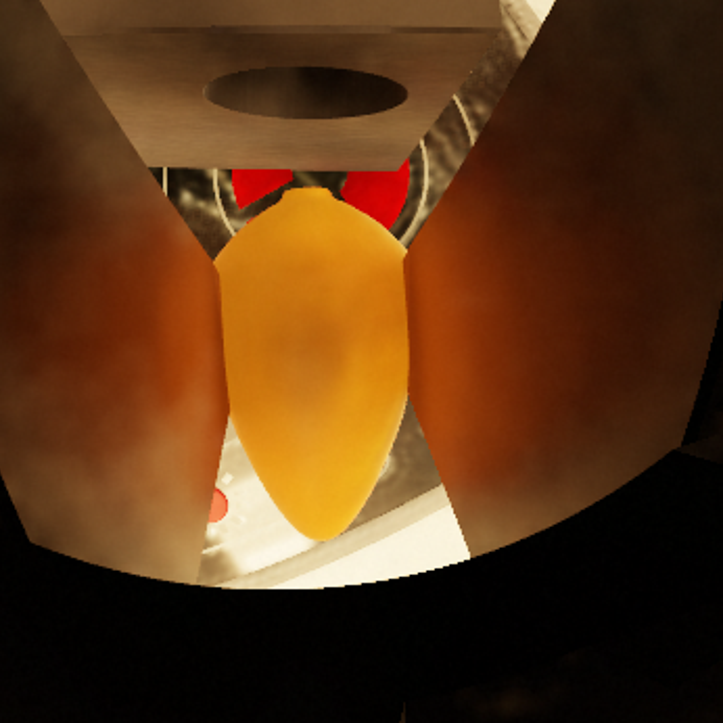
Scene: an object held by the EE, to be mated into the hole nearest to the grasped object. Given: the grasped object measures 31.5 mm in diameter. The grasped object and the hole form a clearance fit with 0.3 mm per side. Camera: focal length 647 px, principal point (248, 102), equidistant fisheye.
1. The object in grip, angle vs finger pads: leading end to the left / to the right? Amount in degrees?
right, 0.5°
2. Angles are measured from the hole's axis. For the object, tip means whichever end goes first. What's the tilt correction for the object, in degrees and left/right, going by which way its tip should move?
5.3° right
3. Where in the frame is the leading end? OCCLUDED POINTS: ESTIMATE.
(305, 188)
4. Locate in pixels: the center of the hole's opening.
(305, 96)
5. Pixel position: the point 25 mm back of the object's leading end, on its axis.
(315, 348)
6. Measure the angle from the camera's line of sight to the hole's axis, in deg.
75.5°
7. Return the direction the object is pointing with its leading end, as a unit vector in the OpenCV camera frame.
[-0.05, -0.97, 0.25]
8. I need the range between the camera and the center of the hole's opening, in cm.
10.2 cm
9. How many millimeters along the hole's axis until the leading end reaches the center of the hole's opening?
14.2 mm
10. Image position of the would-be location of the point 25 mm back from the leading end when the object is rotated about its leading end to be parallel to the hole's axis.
(300, 349)
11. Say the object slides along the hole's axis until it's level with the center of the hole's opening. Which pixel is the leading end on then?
(307, 99)
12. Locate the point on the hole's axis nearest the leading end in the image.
(303, 186)
